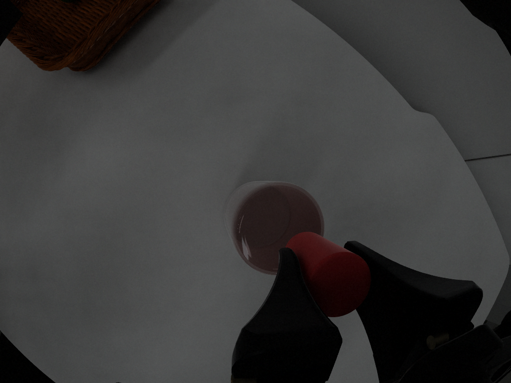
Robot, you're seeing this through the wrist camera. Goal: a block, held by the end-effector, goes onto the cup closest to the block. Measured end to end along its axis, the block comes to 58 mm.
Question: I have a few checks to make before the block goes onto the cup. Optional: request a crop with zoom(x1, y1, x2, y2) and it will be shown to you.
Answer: zoom(200, 150, 400, 350)
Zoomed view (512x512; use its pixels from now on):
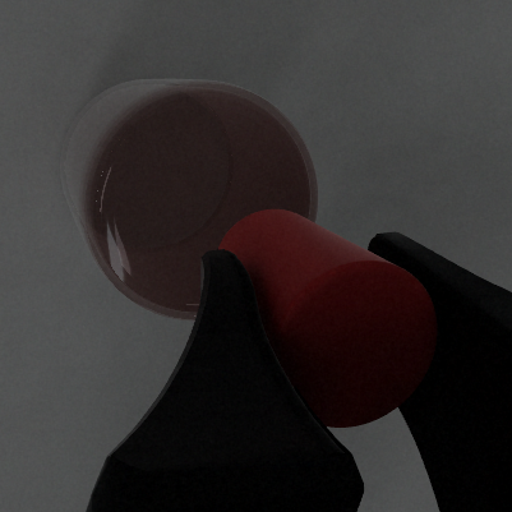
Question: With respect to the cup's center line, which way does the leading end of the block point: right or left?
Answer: Right
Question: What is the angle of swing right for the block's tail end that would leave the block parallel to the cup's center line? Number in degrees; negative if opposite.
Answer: 7
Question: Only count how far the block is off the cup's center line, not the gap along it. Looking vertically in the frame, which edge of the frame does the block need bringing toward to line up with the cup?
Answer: The top edge
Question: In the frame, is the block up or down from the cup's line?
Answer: It's down from the line in the frame.
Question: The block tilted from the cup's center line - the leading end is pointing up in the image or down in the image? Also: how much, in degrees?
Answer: 2 degrees down
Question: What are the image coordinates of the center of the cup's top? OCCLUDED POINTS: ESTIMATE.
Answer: [211, 209]
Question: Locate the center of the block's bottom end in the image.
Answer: [270, 265]
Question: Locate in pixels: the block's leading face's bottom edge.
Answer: [269, 321]
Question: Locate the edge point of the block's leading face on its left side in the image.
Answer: [213, 268]
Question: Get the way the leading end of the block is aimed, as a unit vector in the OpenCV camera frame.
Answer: [-0.03, 0.03, 1.00]
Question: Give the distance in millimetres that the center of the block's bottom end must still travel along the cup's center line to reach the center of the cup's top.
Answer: 3.4 mm
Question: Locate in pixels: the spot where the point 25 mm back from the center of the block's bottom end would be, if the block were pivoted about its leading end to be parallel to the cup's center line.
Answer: [313, 297]
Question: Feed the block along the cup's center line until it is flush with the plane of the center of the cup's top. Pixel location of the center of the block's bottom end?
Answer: [266, 262]
